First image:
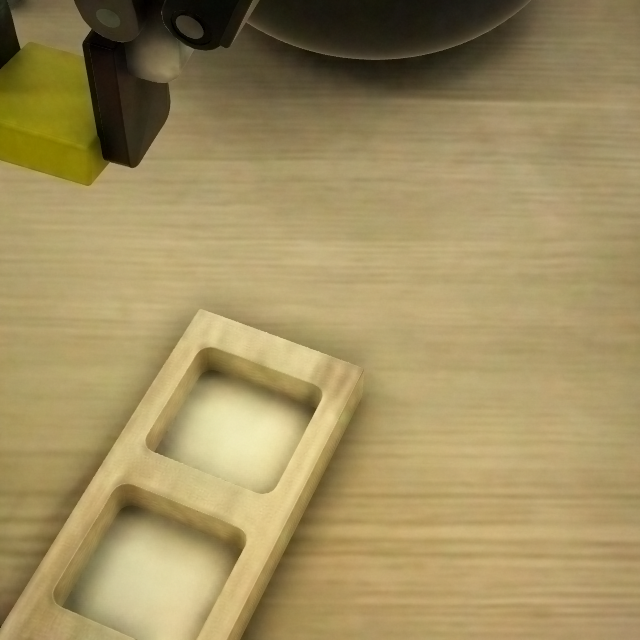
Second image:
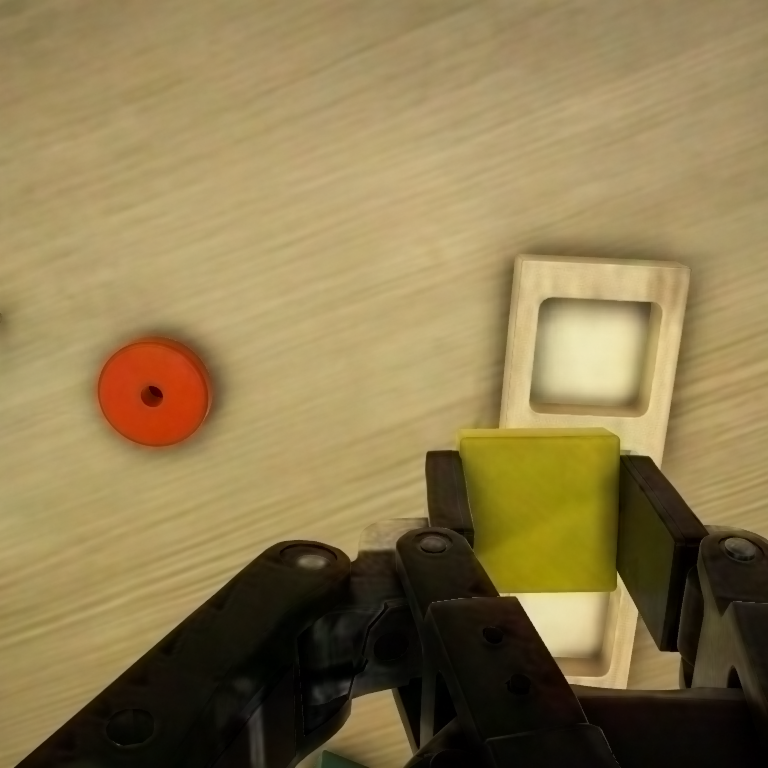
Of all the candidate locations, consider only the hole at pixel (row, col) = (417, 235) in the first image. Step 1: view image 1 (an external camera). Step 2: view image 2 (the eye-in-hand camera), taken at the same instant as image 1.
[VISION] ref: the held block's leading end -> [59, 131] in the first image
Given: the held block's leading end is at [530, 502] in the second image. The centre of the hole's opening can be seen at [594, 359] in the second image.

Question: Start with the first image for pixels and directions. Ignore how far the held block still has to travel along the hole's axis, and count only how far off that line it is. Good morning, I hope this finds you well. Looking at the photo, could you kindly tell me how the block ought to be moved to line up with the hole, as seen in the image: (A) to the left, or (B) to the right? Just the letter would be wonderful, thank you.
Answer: B
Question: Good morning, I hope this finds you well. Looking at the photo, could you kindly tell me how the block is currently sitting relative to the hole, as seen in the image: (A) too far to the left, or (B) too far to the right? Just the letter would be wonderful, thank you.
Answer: A
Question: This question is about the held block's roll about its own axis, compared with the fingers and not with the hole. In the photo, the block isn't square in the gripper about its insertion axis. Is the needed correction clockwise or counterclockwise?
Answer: Clockwise
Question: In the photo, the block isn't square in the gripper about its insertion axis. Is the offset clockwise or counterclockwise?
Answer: Counterclockwise
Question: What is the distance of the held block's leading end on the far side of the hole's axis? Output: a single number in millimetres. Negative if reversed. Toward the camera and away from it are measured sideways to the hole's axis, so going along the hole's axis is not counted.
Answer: +16.6
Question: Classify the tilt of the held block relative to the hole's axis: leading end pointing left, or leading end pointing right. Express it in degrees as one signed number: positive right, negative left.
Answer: -5.3
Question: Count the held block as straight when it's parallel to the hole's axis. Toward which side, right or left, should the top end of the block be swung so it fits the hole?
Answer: left
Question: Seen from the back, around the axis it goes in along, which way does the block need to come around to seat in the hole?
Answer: Clockwise
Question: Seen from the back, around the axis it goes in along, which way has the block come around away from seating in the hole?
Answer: Counterclockwise
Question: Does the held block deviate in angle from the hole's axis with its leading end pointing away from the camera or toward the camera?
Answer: toward
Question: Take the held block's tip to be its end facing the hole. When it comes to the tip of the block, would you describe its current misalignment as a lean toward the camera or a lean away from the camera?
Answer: Toward
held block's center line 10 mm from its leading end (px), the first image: [57, 94]
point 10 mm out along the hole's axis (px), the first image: [234, 397]
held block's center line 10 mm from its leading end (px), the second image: [539, 515]
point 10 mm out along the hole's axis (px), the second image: [602, 367]
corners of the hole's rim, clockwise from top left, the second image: [540, 296], [664, 302], [647, 418], [527, 413]
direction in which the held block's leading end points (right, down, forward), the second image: [-0.01, -0.12, 0.99]
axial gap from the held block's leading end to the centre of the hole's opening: 101.0 mm
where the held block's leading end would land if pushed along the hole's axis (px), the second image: [476, 369]
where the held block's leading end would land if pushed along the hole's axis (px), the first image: [107, 385]
